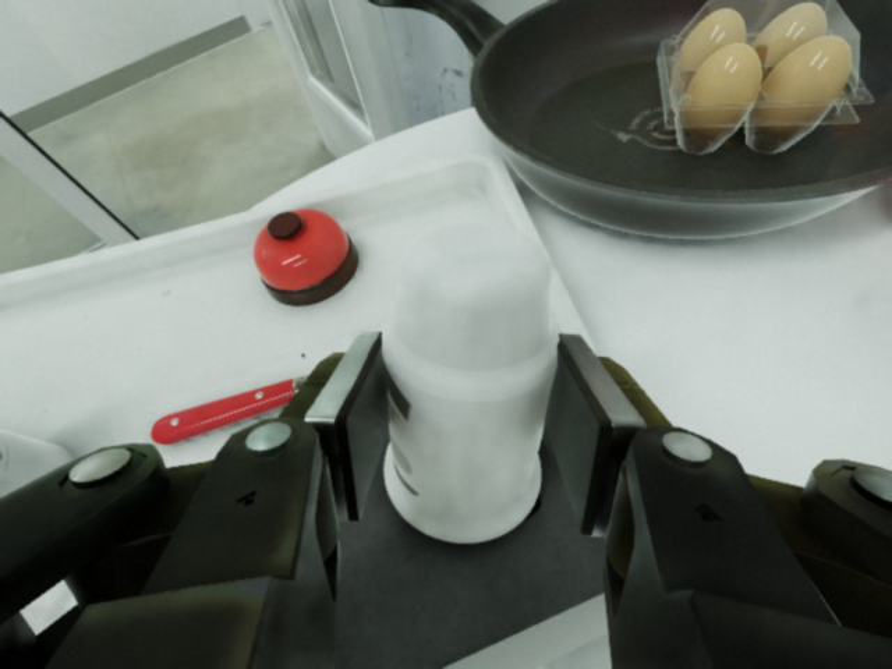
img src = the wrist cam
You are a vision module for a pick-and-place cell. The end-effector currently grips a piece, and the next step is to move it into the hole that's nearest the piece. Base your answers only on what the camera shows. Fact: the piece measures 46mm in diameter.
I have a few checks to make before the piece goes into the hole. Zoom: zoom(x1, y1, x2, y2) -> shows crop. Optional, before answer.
zoom(130, 119, 680, 669)
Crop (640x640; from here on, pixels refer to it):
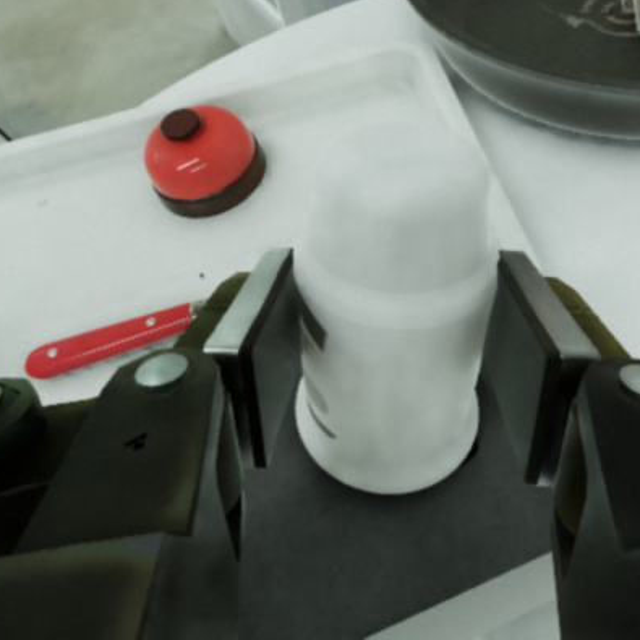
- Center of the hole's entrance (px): (401, 394)
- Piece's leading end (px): (386, 401)
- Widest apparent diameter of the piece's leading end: 182 px
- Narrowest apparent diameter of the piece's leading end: 158 px
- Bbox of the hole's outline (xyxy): [313, 330, 490, 482]
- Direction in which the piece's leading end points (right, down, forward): [-0.01, 0.80, 0.60]
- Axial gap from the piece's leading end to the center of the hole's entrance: 0.003 m
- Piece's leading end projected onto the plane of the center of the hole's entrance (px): (386, 407)
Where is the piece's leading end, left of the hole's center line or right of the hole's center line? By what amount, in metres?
Left, 0.004 m
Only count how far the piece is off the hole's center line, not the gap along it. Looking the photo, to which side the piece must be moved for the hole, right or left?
Right
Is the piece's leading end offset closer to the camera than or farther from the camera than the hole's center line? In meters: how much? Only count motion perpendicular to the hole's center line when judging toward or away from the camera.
Closer, 0.004 m
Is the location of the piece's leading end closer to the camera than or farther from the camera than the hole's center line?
Closer
